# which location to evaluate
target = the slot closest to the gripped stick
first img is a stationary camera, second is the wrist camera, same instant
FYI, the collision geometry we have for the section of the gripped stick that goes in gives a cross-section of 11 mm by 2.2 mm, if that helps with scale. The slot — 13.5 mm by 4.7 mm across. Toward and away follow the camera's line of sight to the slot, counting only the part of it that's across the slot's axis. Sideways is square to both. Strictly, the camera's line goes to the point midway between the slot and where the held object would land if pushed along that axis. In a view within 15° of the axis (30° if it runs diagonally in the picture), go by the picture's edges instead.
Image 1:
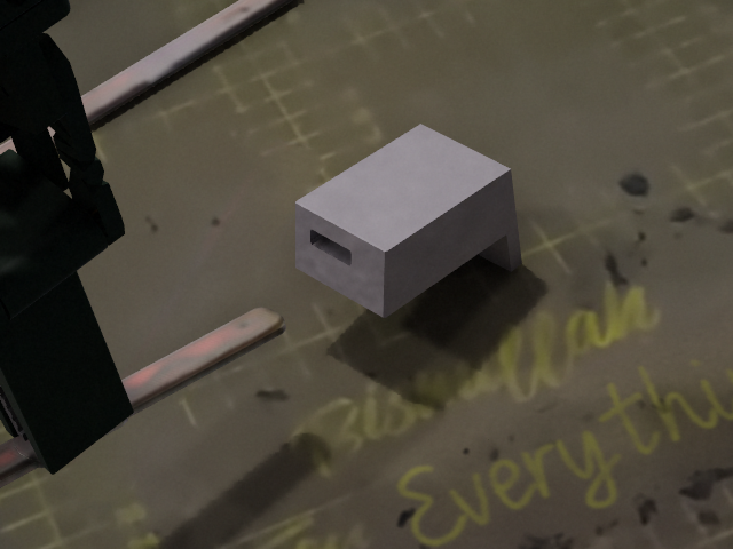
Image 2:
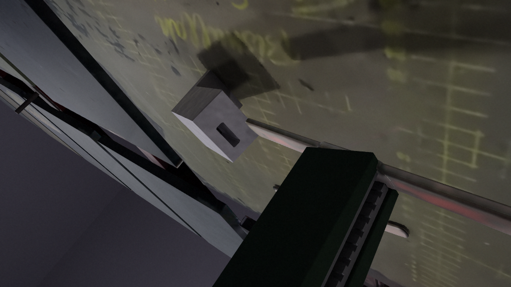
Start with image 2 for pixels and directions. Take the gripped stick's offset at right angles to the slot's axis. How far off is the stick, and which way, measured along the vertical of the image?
7.4 mm toward the top
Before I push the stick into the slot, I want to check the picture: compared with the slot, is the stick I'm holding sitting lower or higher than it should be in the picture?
higher
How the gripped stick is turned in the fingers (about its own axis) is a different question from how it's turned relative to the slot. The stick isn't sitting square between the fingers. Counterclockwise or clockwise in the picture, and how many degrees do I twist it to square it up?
Clockwise, 5.3°
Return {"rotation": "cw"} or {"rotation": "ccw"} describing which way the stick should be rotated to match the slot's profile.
{"rotation": "cw"}
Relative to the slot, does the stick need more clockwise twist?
Yes.
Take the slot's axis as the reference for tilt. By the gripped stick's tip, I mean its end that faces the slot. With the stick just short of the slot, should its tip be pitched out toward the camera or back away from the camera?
Back away from the camera
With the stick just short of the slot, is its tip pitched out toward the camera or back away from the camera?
Out toward the camera
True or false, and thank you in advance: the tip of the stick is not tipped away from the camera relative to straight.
True
